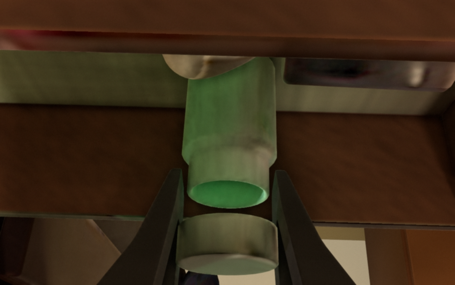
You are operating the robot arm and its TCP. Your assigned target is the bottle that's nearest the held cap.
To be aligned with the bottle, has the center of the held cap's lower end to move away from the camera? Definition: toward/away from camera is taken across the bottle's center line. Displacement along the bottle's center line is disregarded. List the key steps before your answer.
Leading end at (227, 228), bottle at (228, 195)
Gap along the axis ≈ 9.3 mm
Pushed straight on, it lands at (228, 198)
Its miss has a component of 3.4 px away from the camera
Scale that way ≈ 1.18 px/mm
Offset = 3.4 / 1.18 = 2.9 mm
=> No
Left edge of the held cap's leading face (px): (178, 227)
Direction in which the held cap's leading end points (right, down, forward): [0.02, -0.89, 0.46]
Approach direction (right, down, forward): [0.03, -0.89, 0.46]
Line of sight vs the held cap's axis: 73 degrees
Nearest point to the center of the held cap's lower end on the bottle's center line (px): (227, 225)
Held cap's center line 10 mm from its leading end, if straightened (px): (226, 262)
